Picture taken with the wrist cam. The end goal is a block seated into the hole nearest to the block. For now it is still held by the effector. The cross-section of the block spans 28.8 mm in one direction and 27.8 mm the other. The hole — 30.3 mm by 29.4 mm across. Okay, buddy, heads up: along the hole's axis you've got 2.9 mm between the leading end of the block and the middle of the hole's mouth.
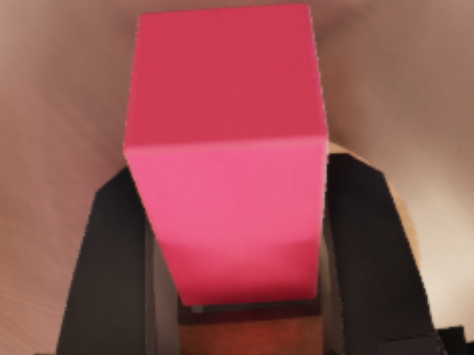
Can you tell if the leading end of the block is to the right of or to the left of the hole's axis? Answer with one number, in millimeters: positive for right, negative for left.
-2.0

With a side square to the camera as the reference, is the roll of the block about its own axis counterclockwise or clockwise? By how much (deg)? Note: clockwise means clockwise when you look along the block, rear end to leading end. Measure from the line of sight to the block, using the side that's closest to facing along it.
Clockwise, 5°

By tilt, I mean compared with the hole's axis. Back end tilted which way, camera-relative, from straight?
Toward the camera.

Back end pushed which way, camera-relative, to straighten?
Away from the camera.

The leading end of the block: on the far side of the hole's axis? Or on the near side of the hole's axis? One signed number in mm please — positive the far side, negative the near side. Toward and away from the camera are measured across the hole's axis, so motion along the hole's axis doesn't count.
-0.4
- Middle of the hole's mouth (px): [256, 251]
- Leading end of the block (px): [246, 248]
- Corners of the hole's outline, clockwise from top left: [191, 204], [314, 194], [330, 301], [191, 313]
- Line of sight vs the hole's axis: 31°
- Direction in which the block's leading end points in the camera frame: [0.00, 0.67, 0.75]
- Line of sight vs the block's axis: 26°
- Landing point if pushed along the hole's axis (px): [248, 254]
